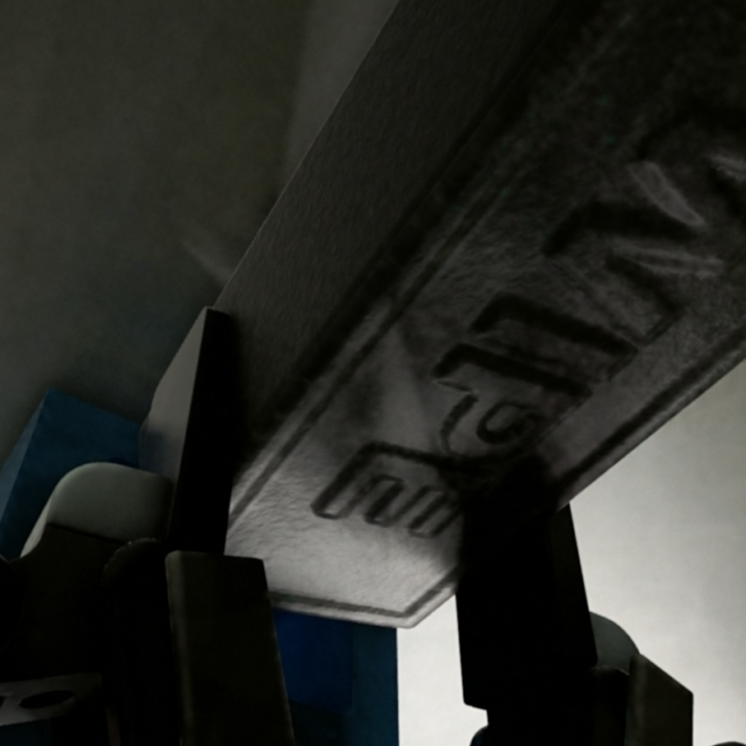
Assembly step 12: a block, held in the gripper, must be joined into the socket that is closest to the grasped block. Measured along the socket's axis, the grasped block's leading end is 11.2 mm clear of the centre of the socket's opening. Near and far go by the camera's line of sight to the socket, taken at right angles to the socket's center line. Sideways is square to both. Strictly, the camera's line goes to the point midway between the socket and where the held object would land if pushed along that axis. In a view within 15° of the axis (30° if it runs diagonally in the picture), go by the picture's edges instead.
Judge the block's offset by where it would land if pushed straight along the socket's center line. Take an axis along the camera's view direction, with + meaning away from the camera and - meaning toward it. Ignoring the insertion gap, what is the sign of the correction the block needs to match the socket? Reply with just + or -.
-

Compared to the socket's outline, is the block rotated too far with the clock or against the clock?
against

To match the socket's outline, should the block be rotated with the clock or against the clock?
with

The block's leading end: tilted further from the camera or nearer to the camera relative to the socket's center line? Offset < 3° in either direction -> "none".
none

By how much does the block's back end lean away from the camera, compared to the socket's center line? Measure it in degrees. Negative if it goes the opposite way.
-0.7

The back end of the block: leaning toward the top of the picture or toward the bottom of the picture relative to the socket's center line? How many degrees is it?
3.5° up
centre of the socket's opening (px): x=228, y=584
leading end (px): x=275, y=532
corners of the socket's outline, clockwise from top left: x=108, y=452, x=354, y=552, x=351, y=718, x=60, y=625
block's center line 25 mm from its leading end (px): x=350, y=447
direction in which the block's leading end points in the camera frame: [-0.49, 0.61, 0.63]
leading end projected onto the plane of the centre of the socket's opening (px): x=243, y=562
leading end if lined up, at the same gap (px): x=260, y=553
